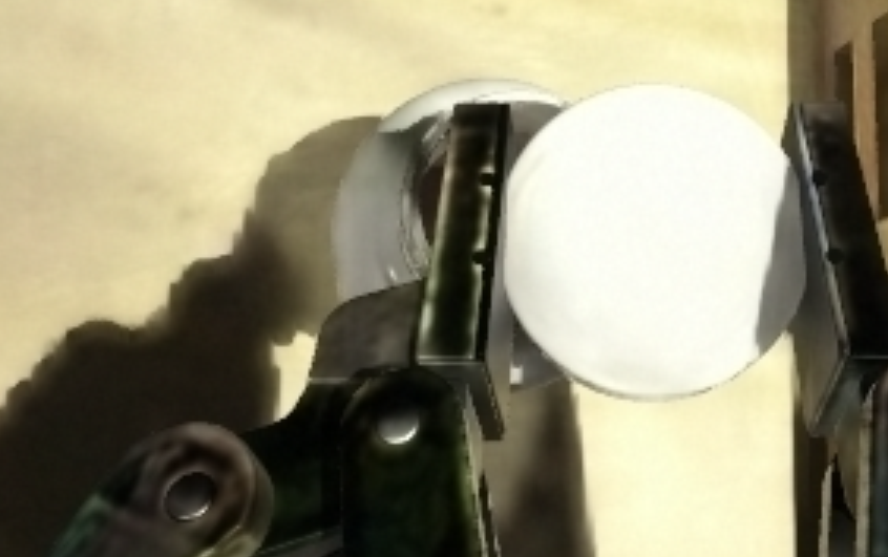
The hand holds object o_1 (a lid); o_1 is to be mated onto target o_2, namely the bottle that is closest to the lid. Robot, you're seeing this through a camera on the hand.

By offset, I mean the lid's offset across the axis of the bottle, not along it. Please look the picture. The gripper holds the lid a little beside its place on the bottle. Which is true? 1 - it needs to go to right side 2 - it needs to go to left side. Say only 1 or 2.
2

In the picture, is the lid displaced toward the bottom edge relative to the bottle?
Yes

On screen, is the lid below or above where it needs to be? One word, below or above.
below

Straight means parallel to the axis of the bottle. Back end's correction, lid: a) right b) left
a
